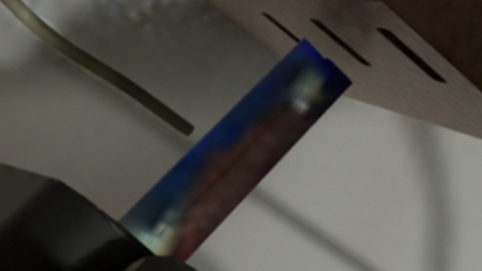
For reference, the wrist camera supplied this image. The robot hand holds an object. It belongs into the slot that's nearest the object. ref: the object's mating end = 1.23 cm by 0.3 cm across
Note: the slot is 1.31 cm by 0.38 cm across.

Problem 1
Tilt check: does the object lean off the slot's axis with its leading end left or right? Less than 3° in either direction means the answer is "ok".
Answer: Right
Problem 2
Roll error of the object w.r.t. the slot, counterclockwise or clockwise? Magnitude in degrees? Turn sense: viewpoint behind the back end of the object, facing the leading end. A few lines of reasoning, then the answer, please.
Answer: Across its leading end, its midline runs from (306, 35) to (351, 82)
Matched to the slot, that would run from (308, 35) to (349, 82)
So it's rolled about 8° counterclockwise
Answer: Counterclockwise, 8°
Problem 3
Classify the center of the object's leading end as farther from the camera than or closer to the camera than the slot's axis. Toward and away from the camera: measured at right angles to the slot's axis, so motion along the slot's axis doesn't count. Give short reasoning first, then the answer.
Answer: Leading end at (329, 59), slot at (341, 43)
Gap along the axis ≈ 2.9 mm
Pushed straight in, it lands at (339, 44)
Its miss has a component of 2.6 px farther from the camera
Scale that way ≈ 1.31 px/mm
Offset = 2.6 / 1.31 = 2.0 mm
Answer: Farther
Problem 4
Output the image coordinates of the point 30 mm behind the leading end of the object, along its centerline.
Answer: (200, 192)
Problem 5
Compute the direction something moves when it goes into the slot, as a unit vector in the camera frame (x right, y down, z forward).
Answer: [0.56, -0.82, 0.11]
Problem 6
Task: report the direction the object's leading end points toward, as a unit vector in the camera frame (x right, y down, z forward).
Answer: [0.69, -0.72, 0.08]
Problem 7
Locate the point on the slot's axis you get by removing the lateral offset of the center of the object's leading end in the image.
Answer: (331, 57)
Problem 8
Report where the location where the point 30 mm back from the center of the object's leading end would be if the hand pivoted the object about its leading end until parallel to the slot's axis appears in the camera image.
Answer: (224, 212)
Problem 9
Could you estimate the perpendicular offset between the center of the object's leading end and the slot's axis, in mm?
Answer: 2.0 mm
